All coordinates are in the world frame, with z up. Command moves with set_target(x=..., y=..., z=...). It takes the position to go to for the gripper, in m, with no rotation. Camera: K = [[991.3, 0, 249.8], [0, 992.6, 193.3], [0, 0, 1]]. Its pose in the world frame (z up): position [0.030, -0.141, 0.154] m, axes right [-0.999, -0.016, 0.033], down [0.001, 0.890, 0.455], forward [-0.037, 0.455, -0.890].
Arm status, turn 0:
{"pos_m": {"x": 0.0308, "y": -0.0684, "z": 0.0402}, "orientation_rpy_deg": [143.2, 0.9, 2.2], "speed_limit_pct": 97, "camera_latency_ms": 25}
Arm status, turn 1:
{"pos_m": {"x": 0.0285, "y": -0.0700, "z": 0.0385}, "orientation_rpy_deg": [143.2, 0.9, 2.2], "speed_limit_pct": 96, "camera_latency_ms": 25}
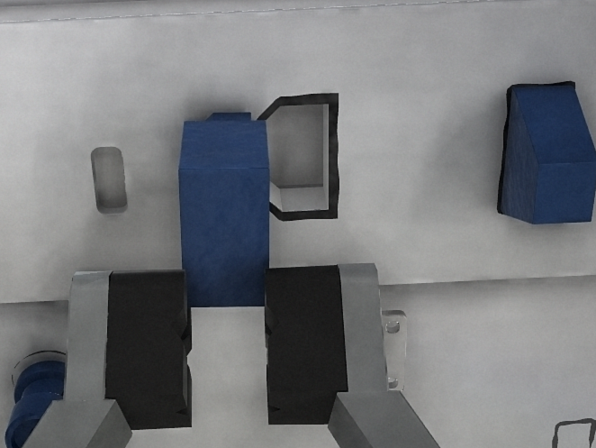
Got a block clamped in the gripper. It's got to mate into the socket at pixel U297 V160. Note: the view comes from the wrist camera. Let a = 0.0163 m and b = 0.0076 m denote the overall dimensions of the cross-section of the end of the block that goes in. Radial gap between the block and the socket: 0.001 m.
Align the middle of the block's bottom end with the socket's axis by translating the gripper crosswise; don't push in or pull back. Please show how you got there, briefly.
Now at {"x": 0.0285, "y": -0.0700, "z": 0.0385}
Move by {"x": -0.0110, "y": 0.0003, "z": 0.0000}
x: 0.0285 - 0.0110 = 0.0175
y: -0.0700 + 0.0003 = -0.0697
z: 0.0385 + 0.0000 = 0.0385
So: set_target(x=0.0175, y=-0.0697, z=0.0385)
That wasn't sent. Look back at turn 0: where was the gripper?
{"x": 0.0308, "y": -0.0684, "z": 0.0402}
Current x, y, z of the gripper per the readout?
{"x": 0.0285, "y": -0.0700, "z": 0.0385}
